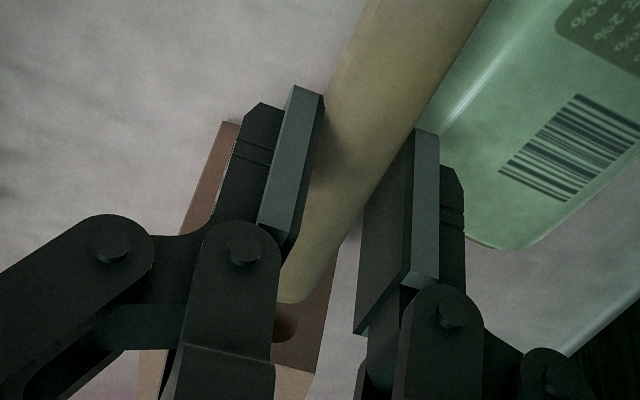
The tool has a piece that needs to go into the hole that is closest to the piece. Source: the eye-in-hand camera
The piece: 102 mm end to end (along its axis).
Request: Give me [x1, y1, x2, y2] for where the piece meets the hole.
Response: [50, 20, 420, 390]
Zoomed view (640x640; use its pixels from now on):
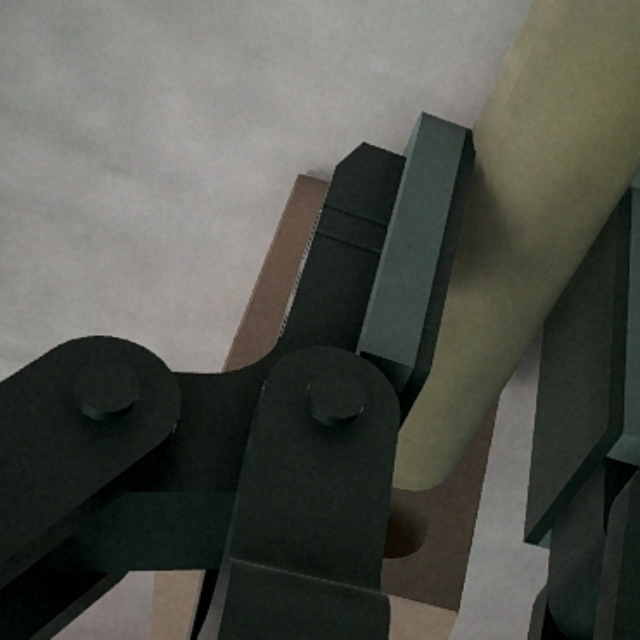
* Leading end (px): (392, 449)
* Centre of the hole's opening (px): (370, 515)
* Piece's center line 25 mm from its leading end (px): (446, 348)
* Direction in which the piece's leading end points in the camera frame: [-0.32, 0.60, 0.73]
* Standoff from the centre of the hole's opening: 18.4 mm
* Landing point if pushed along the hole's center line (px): (372, 516)

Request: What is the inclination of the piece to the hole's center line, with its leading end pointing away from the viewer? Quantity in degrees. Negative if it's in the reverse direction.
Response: 0

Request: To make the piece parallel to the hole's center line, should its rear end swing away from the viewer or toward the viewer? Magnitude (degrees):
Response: 0°

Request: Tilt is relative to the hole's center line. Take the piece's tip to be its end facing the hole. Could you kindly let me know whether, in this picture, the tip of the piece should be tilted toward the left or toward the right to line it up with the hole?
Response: The tip should be tilted toward the right.

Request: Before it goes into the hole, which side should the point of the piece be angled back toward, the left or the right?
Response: It should be angled back toward the right.
